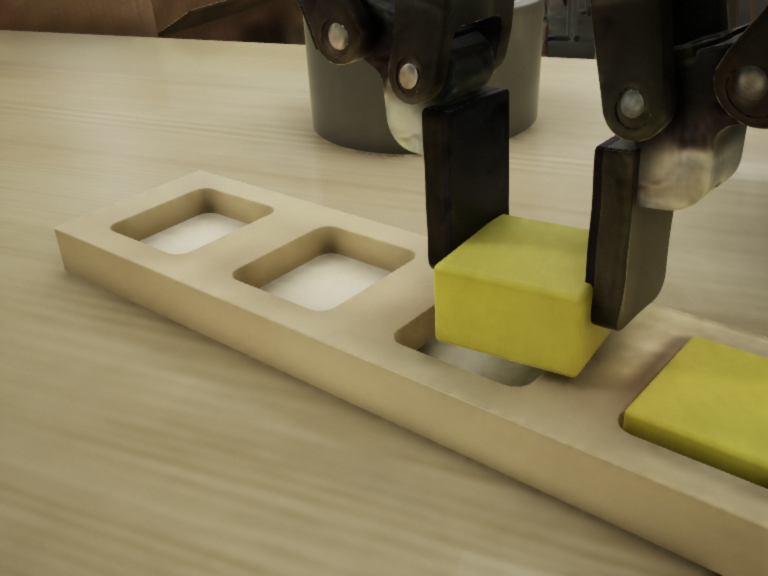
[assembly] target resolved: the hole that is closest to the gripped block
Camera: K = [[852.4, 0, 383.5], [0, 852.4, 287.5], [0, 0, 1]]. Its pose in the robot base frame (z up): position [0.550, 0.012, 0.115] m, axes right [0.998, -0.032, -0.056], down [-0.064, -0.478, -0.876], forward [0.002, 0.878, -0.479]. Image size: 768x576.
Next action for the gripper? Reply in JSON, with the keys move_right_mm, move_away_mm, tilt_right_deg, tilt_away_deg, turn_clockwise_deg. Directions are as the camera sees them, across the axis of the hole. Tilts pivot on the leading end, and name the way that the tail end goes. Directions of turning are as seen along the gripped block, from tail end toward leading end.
{"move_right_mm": -7.0, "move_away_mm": 2.6, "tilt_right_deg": 0, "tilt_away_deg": -1, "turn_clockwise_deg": 7}
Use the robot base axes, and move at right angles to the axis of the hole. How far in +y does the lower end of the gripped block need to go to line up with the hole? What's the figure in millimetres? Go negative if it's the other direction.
3.9
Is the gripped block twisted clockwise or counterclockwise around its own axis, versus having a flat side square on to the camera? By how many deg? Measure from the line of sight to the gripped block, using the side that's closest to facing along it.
23° clockwise
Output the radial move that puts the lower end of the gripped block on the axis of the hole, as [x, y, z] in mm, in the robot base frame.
[-6.4, 3.9, 0.0]
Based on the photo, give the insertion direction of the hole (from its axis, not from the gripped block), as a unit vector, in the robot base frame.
[0.00, 0.00, -1.00]
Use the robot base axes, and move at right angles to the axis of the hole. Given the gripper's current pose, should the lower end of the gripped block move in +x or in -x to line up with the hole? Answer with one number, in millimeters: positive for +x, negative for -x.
-6.4
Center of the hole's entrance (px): (499,324)
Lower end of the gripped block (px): (533,326)
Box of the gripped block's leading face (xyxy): [433, 281, 628, 381]
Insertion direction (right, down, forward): [0.06, 0.88, 0.48]
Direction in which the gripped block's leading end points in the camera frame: [0.05, 0.89, 0.46]
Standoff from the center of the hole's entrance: 1.4 mm
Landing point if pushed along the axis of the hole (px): (532,331)
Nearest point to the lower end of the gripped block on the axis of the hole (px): (499,318)
